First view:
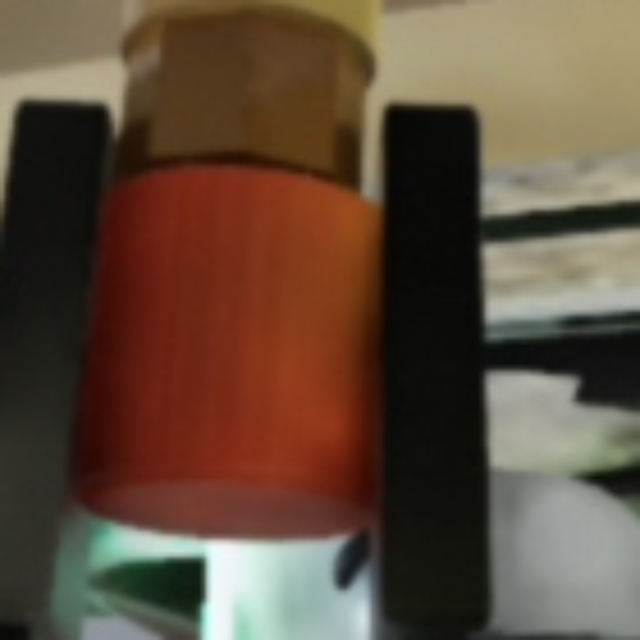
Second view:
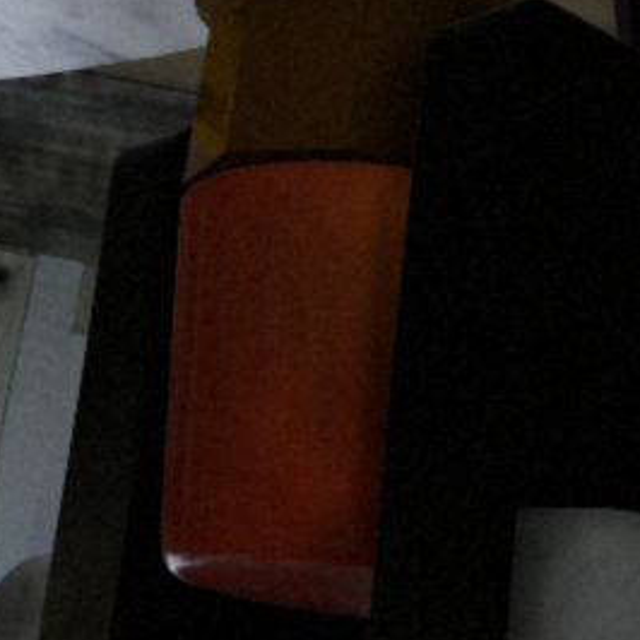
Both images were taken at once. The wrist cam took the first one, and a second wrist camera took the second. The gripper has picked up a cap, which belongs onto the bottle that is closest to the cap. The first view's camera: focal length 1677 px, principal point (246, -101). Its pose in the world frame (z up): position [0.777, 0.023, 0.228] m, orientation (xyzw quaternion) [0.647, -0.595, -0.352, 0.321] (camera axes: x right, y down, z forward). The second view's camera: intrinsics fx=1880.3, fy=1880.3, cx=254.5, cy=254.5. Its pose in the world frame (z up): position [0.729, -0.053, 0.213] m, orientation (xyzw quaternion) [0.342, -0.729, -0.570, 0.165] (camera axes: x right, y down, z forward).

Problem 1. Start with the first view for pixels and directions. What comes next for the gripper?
Shift the cap 0.0008 m left and 0.0021 m towards the camera. Then slide it straight on.
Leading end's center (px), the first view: (247, 222)
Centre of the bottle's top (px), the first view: (237, 202)
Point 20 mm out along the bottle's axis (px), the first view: (215, 470)
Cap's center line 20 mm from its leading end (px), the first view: (227, 491)
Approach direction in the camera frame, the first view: [0.07, -0.83, 0.55]
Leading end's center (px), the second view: (378, 227)
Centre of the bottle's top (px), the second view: (344, 206)
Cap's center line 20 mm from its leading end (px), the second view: (338, 567)
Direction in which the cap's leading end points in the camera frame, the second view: [0.13, -0.95, 0.29]
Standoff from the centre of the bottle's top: 0.0007 m
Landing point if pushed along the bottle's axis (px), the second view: (380, 216)
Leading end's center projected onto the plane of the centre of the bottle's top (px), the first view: (247, 214)
